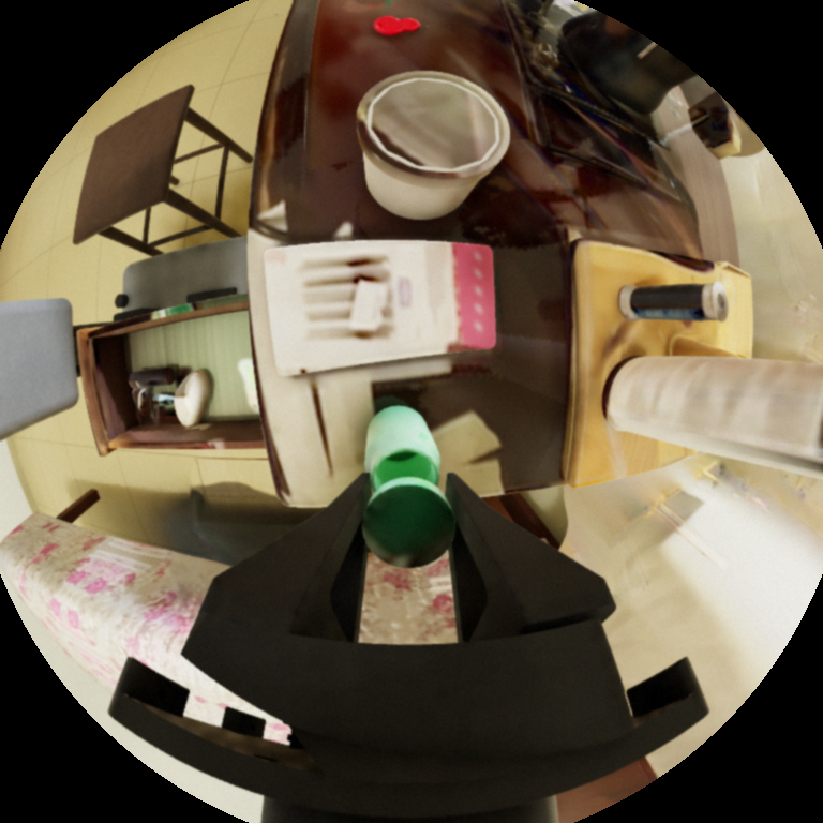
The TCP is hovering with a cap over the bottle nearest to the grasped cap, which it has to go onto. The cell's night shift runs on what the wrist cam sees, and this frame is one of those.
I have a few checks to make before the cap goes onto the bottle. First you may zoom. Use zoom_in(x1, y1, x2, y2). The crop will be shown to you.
zoom_in(320, 420, 490, 590)
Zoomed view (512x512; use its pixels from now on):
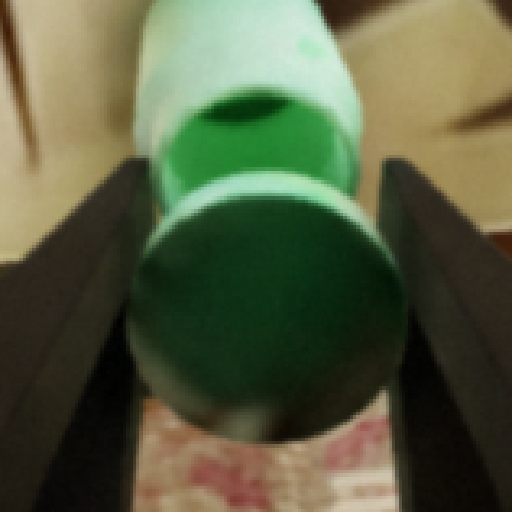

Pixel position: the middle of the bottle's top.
(257, 180)

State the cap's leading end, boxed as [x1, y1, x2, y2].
[139, 169, 393, 402]

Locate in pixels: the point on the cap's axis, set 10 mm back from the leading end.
(267, 324)

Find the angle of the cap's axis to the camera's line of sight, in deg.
21 deg

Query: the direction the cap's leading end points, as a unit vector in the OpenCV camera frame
[-0.02, -0.02, 1.00]

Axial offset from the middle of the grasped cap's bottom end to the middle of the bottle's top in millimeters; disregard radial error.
8.3 mm

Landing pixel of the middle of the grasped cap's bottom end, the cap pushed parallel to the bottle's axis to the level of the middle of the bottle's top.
(260, 252)

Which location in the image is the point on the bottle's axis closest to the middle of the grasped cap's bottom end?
(263, 216)

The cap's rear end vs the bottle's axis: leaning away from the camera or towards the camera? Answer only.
Towards

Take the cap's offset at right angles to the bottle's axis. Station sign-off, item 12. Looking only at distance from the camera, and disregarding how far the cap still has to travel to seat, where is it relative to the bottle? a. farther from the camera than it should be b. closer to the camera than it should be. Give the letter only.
a

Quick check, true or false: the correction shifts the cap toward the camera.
True

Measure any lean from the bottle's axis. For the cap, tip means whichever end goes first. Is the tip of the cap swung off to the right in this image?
Yes.

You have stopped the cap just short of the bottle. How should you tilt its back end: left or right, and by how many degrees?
Right, 3°
